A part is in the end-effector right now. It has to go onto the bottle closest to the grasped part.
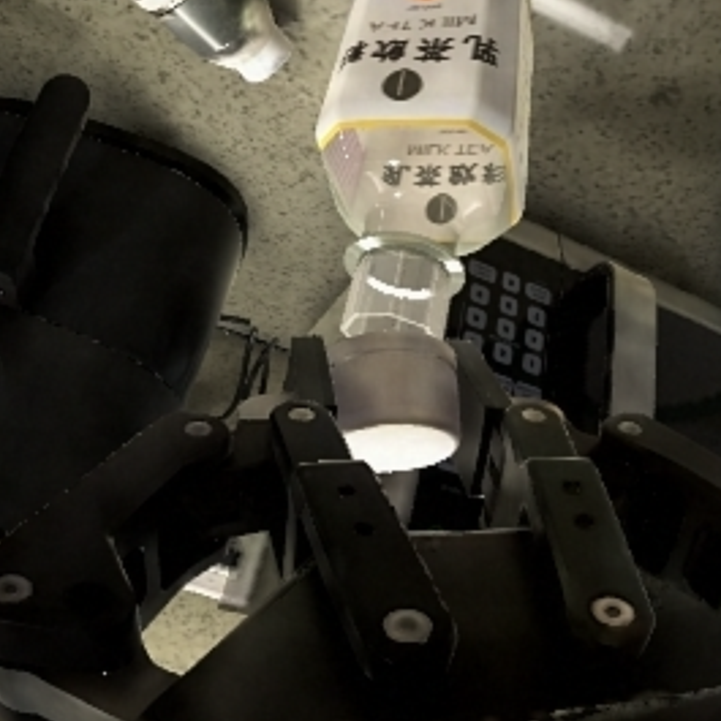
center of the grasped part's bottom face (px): (387, 361)
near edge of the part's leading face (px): (394, 328)
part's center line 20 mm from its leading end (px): (391, 442)
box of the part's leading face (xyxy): [319, 329, 455, 389]
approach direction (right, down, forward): [0.27, -0.82, 0.50]
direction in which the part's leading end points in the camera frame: [0.04, -0.82, 0.57]
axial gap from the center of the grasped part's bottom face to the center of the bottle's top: 12.6 mm
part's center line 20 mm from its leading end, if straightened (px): (369, 442)
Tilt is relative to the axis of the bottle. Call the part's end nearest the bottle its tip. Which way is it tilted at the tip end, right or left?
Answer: left
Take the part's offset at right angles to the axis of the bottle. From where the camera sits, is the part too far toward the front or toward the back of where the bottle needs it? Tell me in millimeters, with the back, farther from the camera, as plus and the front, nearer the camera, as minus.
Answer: -13.2 mm
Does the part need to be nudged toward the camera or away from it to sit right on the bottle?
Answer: Away from it
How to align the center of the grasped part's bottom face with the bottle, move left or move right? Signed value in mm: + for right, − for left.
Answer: -0.7
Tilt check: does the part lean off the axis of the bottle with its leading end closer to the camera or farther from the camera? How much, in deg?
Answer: farther, 3°
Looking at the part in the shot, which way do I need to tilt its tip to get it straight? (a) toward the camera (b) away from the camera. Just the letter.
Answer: a
